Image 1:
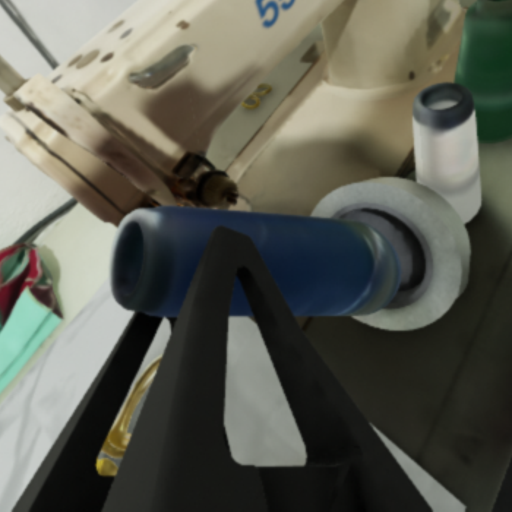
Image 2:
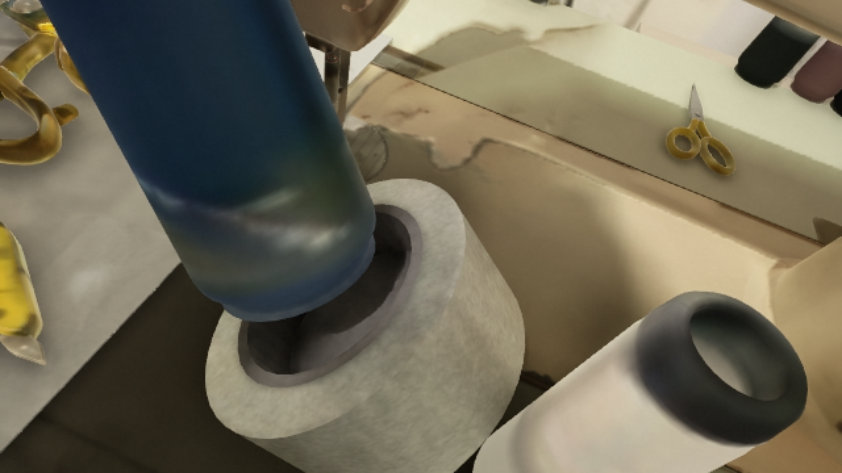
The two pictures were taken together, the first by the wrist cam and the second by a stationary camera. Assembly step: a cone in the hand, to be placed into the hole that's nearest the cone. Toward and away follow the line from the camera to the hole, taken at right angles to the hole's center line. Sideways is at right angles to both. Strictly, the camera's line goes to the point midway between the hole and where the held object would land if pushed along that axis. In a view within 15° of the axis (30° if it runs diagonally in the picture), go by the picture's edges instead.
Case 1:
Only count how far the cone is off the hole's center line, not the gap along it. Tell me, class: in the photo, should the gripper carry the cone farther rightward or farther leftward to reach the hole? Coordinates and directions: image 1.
It should carry it farther rightward.

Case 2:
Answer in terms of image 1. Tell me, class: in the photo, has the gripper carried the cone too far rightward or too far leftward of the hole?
It has carried it too far leftward.

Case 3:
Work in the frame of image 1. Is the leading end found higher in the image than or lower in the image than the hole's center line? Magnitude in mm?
5.7 mm lower

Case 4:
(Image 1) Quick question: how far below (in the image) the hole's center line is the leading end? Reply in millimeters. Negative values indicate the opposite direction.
5.7

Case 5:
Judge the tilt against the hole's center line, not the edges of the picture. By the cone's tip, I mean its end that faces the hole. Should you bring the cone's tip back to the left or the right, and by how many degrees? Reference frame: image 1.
The left, 10°

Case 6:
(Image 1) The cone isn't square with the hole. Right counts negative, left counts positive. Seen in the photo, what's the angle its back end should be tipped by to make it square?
-10°

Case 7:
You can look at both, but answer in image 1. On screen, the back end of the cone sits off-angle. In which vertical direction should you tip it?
Down

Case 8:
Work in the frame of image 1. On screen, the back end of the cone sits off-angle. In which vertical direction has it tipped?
Up
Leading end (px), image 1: (360,265)
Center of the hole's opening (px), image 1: (371,254)
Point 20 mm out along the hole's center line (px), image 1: (359,263)
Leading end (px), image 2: (298,264)
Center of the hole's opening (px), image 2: (326,284)
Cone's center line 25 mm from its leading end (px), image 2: (263,190)
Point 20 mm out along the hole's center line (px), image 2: (280,239)
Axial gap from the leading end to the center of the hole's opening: 7.3 mm
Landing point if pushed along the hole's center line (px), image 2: (314,279)
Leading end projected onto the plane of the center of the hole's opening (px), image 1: (364,262)
